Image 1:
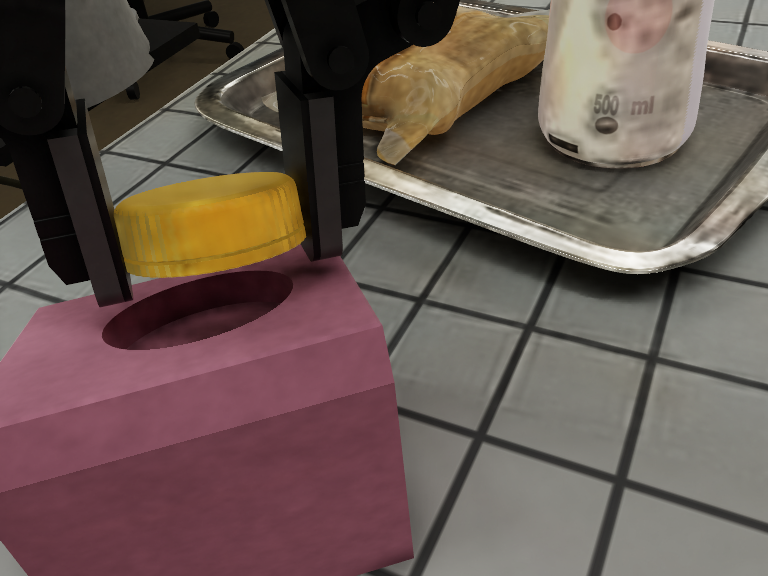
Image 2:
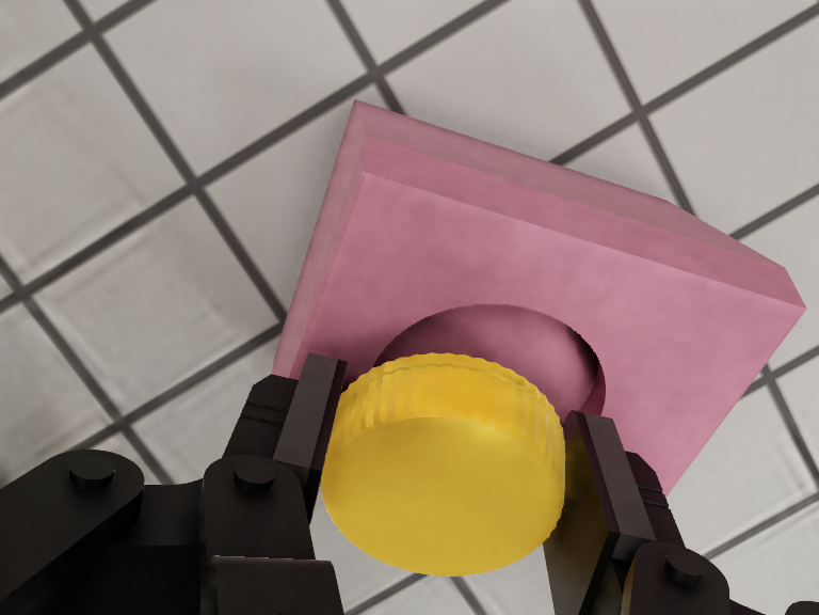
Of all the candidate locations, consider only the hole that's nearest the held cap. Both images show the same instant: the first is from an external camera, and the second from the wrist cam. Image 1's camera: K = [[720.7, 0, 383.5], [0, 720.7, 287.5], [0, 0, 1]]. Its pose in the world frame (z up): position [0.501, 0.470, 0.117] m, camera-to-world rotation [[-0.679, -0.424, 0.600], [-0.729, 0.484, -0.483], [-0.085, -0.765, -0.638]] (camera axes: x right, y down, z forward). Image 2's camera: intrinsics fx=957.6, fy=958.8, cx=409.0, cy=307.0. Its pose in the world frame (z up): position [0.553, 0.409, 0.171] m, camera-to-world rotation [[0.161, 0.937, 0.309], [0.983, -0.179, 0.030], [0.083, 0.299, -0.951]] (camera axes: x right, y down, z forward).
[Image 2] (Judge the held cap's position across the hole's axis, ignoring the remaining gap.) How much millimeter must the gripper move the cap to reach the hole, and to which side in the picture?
7 mm to the right
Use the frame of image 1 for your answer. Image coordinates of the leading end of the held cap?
(217, 249)
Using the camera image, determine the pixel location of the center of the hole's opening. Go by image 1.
(199, 305)
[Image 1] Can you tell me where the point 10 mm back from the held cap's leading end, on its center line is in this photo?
(208, 205)
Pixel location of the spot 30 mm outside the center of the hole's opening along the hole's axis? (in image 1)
(159, 174)
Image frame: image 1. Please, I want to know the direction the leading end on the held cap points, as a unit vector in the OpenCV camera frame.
[0.13, 0.94, 0.30]
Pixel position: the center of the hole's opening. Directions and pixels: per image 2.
(485, 399)
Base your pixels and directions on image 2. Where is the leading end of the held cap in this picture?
(445, 442)
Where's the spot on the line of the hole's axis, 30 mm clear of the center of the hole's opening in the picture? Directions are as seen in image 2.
(495, 532)
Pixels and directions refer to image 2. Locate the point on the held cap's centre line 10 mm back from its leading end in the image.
(441, 486)
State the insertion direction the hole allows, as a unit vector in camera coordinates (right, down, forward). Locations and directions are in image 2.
[0.01, -0.60, 0.80]
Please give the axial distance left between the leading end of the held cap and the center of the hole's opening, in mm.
11
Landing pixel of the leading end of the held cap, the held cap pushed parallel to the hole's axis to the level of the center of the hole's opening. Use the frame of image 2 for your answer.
(444, 398)
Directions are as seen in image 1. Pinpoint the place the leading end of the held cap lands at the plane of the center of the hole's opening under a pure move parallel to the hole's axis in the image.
(230, 295)
